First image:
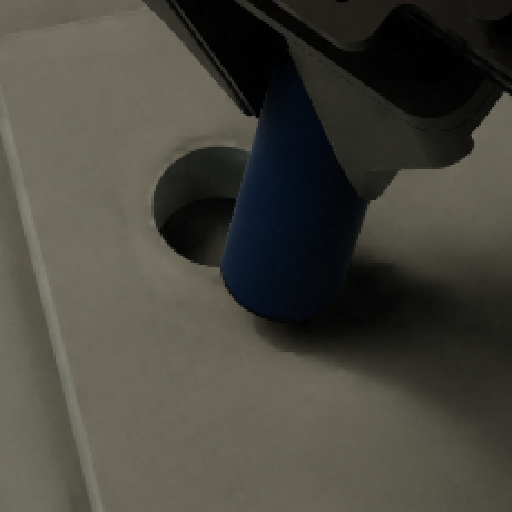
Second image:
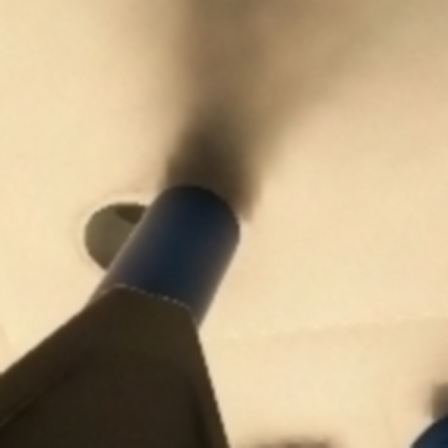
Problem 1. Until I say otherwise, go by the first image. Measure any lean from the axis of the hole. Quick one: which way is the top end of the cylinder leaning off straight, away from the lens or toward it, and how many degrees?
Away from the lens, 9°
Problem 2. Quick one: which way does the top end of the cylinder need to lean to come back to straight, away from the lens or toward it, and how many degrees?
Toward the lens, 9°
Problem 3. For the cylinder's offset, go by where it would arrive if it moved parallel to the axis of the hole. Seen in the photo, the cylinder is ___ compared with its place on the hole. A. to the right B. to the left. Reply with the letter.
A
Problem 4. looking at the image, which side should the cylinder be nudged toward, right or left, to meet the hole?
left
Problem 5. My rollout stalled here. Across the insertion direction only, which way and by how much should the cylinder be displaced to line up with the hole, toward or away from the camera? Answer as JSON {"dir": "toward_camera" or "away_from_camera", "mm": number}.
{"dir": "away_from_camera", "mm": 10.9}
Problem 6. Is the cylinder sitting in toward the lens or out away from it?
in
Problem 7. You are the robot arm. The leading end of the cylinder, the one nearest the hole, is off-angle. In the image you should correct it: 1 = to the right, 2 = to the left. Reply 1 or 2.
1
